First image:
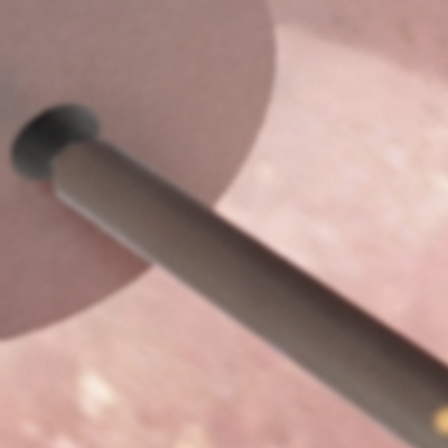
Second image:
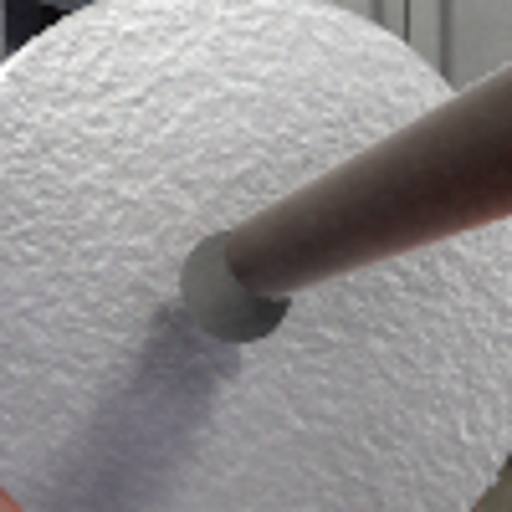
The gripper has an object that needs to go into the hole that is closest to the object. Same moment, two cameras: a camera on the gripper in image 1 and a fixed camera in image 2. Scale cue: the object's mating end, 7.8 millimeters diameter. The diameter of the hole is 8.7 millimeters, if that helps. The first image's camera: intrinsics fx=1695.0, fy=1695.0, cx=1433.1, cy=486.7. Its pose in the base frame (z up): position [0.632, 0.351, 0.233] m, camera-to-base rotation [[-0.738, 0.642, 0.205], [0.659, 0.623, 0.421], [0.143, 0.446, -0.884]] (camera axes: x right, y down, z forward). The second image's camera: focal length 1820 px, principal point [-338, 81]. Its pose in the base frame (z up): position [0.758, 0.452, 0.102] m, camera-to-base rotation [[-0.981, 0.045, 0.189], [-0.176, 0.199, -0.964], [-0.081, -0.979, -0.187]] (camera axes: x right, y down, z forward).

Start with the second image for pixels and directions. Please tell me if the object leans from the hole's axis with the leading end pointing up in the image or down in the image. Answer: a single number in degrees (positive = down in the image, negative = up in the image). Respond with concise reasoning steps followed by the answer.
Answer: Leading end at [257, 259]
20 mm back along its center line: [383, 201]
If it were straight, that would be at [372, 233]
The difference has a component of 29.5 px up in the image
At about 15.6 px/mm, that's 29.5 / 15.6 = 1.9 mm
Its tail end leans asin(1.9 / 20) = 5° that way, so its leading end points down in the image
Final answer: 5
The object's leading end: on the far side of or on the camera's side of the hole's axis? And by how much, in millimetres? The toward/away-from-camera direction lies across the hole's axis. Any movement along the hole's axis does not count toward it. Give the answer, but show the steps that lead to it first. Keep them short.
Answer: The second image: leading end at [257, 259], hole at [235, 286]
The first image: leading end at [74, 160], hole at [55, 142]
Let g be the gap along the axis, d the offset away from the second image's camera, and s the offset downward in the second image
s ≈ -1.6 mm
In the second image it looks 2.0 mm out along the axis: 0.35 g + 0.94 d + 0.01 s = 2.0
In the first image it looks 2.0 mm out along the axis: 0.81 g - 0.38 d + 0.45 s = 2.0
Solving: g = 3.7 mm, d = 0.8 mm
Final answer: far side, 0.8 mm
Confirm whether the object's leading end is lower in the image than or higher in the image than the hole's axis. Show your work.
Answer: Leading end at [257, 259], hole at [235, 286]
Gap along the axis ≈ 3.8 mm
Pushed straight in, it lands at [240, 263]
Its miss has a component of 21.0 px up in the image
Scale that way ≈ 13.1 px/mm
Offset = 21.0 / 13.1 = 1.6 mm
Final answer: higher
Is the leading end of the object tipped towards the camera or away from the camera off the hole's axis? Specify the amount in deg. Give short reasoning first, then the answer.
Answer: Leading end at [257, 259]
20 mm back along its center line: [383, 201]
If it were straight, that would be at [372, 233]
The difference has a component of 20.9 px away from the camera
At about 14.86 px/mm, that's 20.9 / 14.86 = 1.4 mm
Its tail end leans asin(1.4 / 20) = 4° that way, so its leading end points towards the camera
Final answer: towards, 4 degrees
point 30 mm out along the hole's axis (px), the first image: [317, 320]
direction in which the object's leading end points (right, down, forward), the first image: [-0.83, -0.54, 0.10]
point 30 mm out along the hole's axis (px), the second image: [411, 251]
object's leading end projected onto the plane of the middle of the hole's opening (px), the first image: [41, 138]
